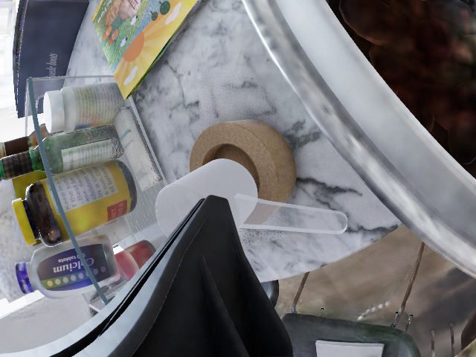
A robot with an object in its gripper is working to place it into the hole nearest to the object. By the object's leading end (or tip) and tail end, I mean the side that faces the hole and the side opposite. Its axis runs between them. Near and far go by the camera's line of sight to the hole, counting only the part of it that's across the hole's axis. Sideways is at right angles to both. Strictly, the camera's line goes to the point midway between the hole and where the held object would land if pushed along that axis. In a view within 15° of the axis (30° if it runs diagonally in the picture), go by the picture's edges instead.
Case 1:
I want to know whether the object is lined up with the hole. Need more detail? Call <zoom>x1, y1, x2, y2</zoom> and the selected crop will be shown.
<zoom>140, 100, 290, 250</zoom>
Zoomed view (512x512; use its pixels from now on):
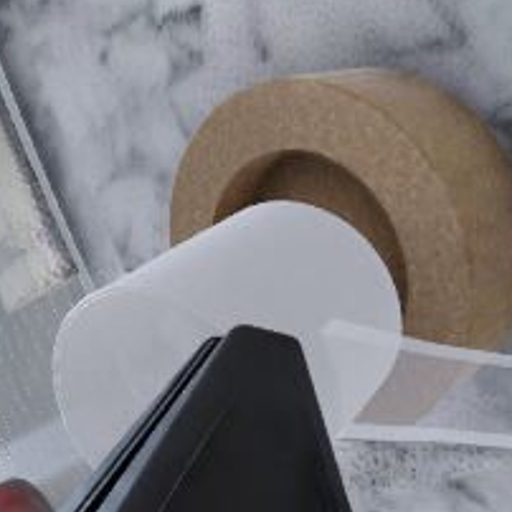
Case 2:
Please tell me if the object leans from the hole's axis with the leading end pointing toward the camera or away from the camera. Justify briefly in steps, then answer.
If it were straight, the object would be seen about 42° from end-on
It's seen about 37° from end-on
Its tail end leans 42 - 37 = 5° toward the camera, so its leading end points away from the camera
Answer: away
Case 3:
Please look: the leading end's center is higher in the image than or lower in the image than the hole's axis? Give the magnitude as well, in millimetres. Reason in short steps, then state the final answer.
Leading end at (302, 304), hole at (300, 269)
Gap along the axis ≈ 5.4 mm
Pushed straight in, it lands at (318, 296)
Its miss has a component of 31.8 px down in the image
Scale that way ≈ 4.86 px/mm
Offset = 31.8 / 4.86 = 6.5 mm
Answer: lower, 6.5 mm
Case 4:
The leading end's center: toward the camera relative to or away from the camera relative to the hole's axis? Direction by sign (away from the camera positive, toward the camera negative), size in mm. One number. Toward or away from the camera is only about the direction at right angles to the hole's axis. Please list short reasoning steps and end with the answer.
Leading end at (302, 304), hole at (300, 269)
Gap along the axis ≈ 5.4 mm
Pushed straight in, it lands at (318, 296)
Its miss has a component of 4.1 px toward the camera
Scale that way ≈ 3.68 px/mm
Offset = 4.1 / 3.68 = 1.1 mm
Answer: -1.1
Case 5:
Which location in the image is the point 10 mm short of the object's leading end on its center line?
(278, 324)
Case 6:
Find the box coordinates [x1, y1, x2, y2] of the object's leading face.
[212, 200, 403, 399]
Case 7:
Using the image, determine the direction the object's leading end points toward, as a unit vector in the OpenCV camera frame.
[0.43, -0.35, 0.83]
